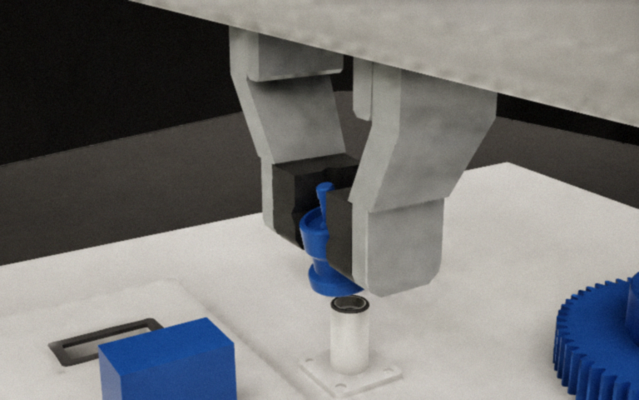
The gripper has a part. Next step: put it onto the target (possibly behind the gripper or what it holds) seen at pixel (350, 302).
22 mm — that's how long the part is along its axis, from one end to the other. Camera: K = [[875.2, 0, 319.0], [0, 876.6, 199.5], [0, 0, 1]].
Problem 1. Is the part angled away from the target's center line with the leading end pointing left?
No
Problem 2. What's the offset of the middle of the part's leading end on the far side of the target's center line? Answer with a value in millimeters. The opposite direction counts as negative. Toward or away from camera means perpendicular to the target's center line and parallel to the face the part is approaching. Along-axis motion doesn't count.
-1.1
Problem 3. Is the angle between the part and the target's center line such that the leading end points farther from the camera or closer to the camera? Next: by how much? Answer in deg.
Farther, 6.5 degrees
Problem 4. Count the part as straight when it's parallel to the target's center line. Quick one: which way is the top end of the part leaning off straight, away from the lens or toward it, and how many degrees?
Toward the lens, 6.5°
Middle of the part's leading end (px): (344, 279)
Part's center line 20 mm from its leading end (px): (326, 195)
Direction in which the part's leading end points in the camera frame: [0.19, 0.89, 0.42]
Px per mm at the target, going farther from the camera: 2.1
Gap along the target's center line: 5.9 mm
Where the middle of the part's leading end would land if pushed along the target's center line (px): (344, 304)
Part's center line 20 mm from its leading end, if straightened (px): (344, 190)
